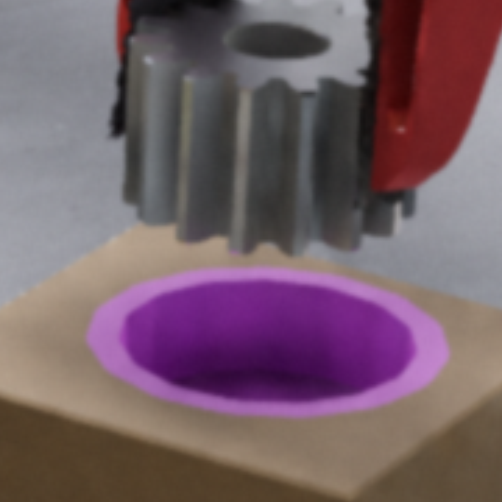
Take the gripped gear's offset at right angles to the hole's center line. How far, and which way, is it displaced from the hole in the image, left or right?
1 mm left
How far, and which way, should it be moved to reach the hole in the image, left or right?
1 mm right
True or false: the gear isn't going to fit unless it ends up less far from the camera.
False
